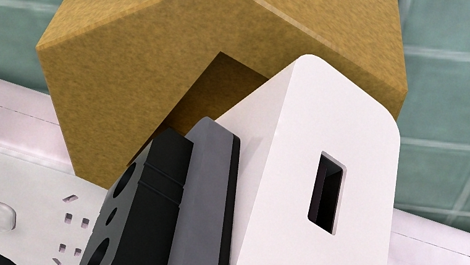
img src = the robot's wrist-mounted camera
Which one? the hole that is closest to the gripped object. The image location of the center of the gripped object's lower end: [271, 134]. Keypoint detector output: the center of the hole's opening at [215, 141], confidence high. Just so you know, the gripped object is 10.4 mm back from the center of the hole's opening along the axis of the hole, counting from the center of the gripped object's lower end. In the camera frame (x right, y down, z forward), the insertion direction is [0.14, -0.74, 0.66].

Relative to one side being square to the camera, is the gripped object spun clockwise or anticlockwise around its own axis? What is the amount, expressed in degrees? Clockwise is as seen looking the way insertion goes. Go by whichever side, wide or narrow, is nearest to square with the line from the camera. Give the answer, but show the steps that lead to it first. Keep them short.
Across its leading end, its midline runs from [231, 106] to [309, 160]
Square to the camera, that would run from [222, 120] to [321, 148]
So it's rolled about 28° clockwise
Answer: 28 degrees clockwise
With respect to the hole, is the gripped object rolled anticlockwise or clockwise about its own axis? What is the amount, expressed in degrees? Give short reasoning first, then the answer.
Across its leading end, its midline runs from [231, 106] to [309, 160]
Matched to the hole, that would run from [229, 108] to [312, 159]
So it's rolled about 4° clockwise
Answer: 4 degrees clockwise
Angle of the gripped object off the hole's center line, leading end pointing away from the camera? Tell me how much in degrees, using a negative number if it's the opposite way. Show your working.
If it were straight, the gripped object would be seen about 48° from end-on
It's seen about 53° from end-on
Its tail end leans 53 - 48 = 5° further from the camera, so its leading end points nearer to the camera
Answer: -5
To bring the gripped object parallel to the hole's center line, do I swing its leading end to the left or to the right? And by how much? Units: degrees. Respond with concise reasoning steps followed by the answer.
Leading end at [271, 134]
20 mm back along its center line: [248, 213]
If it were straight, that would be at [262, 212]
The difference has a component of 13.3 px to the left
At about 5.24 px/mm, that's 13.3 / 5.24 = 2.5 mm
Its tail end leans asin(2.5 / 20) = 7° that way, so its leading end points to the right
Answer: 7 degrees left
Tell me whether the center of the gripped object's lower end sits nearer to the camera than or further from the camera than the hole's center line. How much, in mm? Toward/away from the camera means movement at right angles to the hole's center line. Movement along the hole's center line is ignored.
17.8 mm nearer
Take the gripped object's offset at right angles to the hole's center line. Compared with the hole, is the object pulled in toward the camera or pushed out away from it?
Pulled in
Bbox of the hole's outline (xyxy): [125, 50, 325, 206]
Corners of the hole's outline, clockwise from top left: [220, 50], [325, 111], [212, 206], [125, 166]
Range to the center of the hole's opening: 13.5 cm
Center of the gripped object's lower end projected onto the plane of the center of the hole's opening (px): [275, 100]
